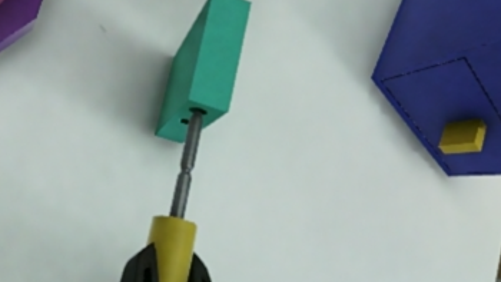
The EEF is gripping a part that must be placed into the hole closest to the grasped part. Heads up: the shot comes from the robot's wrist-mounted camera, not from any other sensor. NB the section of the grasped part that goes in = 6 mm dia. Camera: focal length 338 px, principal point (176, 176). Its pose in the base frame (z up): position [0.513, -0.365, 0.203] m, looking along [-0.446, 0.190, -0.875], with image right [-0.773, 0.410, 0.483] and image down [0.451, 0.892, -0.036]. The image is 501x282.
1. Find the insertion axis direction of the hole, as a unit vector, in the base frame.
[-0.67, -0.74, 0.00]
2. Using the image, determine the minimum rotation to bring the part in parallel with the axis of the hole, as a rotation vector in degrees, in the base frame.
[-5, 4, 3]
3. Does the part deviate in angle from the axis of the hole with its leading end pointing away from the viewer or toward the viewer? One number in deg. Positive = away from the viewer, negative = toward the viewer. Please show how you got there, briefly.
If it were straight, the part would be seen about 70° from end-on
It's seen about 63° from end-on
Its back end leans 70 - 63 = 7° toward the viewer, so its leading end points away from the viewer
=> 7
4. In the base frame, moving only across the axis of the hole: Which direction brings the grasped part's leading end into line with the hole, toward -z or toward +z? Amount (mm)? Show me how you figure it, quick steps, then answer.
Move to the right ≈ -0.1 mm, along [-0.65, 0.59, 0.48]
Move away from the viewer ≈ 0.7 mm, along [-0.36, 0.33, -0.88]
z: -0.1 × 0.48 + 0.7 × -0.88 = -0.7 mm
=> 0.7 mm -z
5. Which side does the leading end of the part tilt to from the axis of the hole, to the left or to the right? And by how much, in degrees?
1 degree left
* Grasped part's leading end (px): (197, 112)
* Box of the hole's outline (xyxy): [188, 107, 207, 114]
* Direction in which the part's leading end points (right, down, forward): [0.20, -0.94, 0.28]
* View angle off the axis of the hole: 69 degrees
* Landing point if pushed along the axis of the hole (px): (198, 110)
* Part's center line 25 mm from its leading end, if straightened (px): (185, 168)
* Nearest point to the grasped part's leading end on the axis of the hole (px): (197, 113)
